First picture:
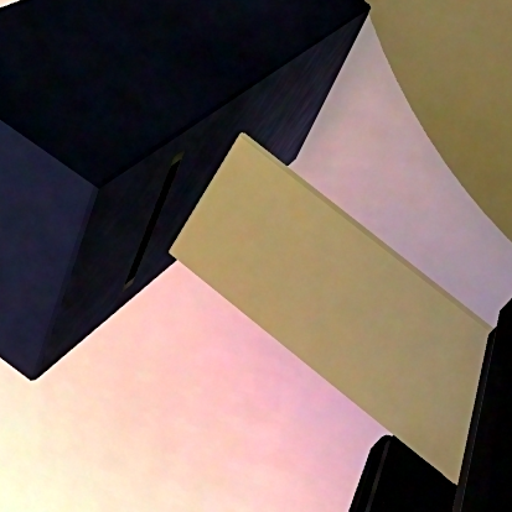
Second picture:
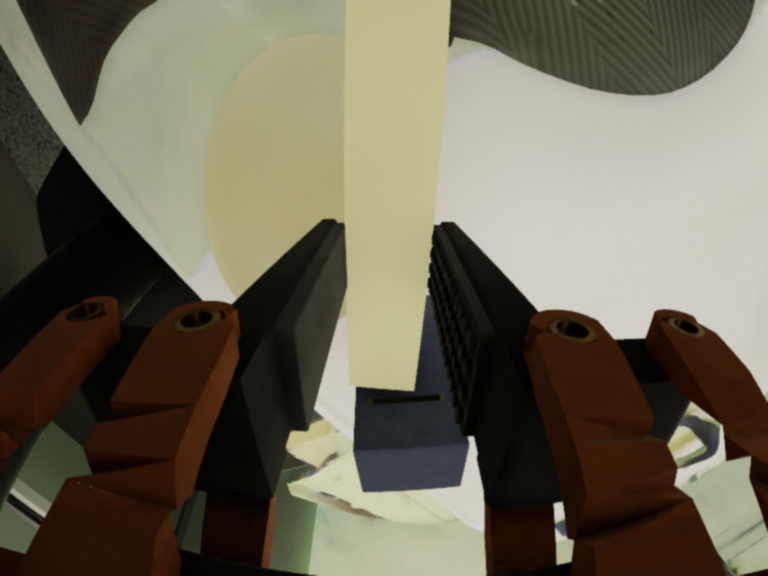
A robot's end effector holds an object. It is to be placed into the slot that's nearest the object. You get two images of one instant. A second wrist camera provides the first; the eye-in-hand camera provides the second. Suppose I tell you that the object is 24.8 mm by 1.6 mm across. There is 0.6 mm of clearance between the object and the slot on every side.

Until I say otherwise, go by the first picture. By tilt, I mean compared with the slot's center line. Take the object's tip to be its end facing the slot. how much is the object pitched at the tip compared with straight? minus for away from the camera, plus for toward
+3.4°
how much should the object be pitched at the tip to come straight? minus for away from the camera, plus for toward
-3.4°
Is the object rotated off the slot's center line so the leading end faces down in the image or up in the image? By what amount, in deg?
4.0 deg up
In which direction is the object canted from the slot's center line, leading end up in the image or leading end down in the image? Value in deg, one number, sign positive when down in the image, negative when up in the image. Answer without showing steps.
-4.0
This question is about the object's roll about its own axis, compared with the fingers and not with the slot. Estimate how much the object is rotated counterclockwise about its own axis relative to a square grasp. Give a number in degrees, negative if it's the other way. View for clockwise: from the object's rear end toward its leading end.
-3.3
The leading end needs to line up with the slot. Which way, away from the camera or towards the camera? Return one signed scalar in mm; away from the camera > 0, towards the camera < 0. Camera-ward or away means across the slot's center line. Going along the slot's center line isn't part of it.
4.2
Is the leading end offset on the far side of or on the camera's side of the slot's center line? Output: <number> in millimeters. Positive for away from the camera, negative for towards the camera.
-4.2
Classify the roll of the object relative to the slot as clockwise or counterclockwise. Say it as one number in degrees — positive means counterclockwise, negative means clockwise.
-5.5
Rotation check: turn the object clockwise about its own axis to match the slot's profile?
no
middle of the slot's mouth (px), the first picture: [151, 225]
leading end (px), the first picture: [203, 194]
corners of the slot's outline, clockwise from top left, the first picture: [171, 166], [181, 158], [134, 276], [124, 284]
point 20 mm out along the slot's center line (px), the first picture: [253, 296]
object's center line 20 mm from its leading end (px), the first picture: [305, 276]
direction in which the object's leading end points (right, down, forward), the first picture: [-0.77, -0.63, 0.11]
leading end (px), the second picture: [381, 387]
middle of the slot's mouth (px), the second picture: [406, 399]
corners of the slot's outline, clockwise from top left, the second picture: [372, 398], [439, 394], [440, 400], [372, 404]
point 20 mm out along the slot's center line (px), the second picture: [405, 363]
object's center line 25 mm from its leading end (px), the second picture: [383, 338]
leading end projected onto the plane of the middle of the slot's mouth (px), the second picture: [382, 396]
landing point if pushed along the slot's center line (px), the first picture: [176, 176]
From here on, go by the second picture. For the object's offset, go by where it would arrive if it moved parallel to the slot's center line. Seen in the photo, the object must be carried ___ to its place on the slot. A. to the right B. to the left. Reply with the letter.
A
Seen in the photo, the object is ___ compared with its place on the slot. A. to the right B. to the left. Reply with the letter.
B
